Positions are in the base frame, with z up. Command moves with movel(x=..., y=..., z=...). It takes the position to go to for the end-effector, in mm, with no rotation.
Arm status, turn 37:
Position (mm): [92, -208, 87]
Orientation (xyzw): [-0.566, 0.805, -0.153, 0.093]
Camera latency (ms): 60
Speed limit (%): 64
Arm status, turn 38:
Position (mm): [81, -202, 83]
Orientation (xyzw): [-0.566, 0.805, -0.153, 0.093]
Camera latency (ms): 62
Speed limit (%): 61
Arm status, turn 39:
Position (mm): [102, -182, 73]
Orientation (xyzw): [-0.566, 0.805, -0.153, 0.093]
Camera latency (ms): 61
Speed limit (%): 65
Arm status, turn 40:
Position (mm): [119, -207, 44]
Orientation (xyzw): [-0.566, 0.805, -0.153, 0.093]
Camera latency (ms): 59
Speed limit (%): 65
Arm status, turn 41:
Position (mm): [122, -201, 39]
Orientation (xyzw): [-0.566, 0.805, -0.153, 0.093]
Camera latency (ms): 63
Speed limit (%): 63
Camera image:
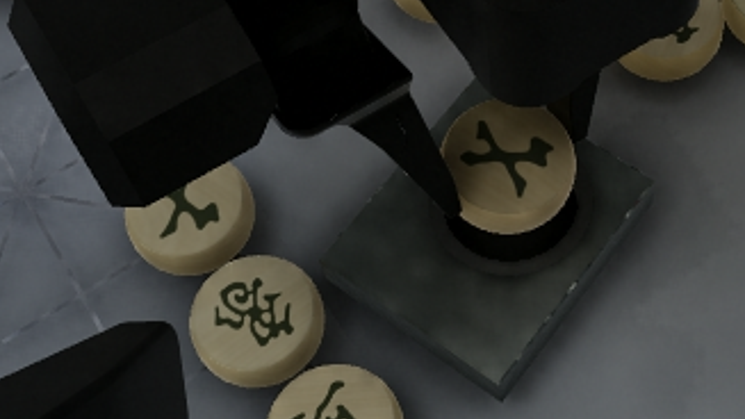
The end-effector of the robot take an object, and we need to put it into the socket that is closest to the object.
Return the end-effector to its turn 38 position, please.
movel(x=81, y=-202, z=83)
